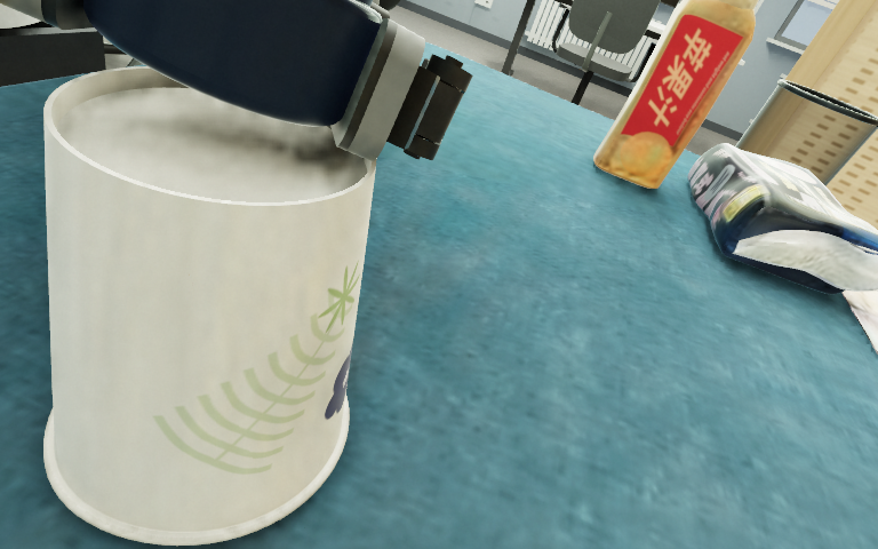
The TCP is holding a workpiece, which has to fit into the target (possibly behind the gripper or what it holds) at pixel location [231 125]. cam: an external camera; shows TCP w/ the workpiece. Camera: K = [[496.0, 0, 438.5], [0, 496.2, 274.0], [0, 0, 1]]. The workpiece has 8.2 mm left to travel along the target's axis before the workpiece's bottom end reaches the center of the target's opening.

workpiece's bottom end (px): x=226, y=72
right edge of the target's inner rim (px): x=370, y=147
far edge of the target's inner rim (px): x=233, y=75
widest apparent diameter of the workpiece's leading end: 277 px
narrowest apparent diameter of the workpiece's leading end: 55 px
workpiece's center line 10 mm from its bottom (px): x=244, y=14
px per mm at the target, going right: 6.1
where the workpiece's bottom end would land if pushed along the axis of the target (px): x=224, y=117
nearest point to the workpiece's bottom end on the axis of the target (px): x=234, y=79

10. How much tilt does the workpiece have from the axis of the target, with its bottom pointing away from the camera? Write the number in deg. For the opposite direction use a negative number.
-6

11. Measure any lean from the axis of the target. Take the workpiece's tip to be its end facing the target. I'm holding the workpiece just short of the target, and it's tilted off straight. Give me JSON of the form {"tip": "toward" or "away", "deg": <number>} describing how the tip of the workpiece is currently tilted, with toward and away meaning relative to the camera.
{"tip": "toward", "deg": 6}

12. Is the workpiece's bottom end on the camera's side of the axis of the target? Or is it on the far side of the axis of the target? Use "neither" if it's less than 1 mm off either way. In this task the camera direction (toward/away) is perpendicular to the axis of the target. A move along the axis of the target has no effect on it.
far side

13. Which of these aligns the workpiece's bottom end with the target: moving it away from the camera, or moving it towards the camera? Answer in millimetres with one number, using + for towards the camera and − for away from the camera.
3
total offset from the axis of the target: 3 mm
